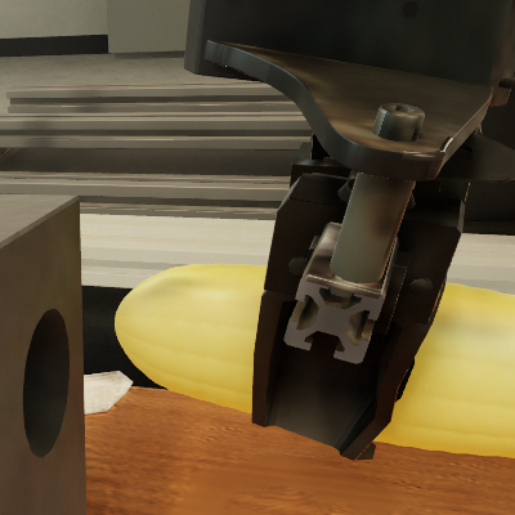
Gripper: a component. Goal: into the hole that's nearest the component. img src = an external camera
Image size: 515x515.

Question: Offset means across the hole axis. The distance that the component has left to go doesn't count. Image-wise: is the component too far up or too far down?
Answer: Too far up

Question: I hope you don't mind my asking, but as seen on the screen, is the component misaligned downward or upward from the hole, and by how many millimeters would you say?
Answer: Upward, 14 mm

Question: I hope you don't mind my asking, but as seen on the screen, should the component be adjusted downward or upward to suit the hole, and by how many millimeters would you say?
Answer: Downward, 14 mm

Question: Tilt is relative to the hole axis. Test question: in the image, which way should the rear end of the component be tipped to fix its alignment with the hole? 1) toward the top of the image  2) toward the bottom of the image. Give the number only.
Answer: 1

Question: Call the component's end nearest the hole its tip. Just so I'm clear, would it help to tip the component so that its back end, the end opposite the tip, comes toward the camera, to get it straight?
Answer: No

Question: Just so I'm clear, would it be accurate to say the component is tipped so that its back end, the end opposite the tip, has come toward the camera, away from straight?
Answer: Yes

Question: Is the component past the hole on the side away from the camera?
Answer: Yes
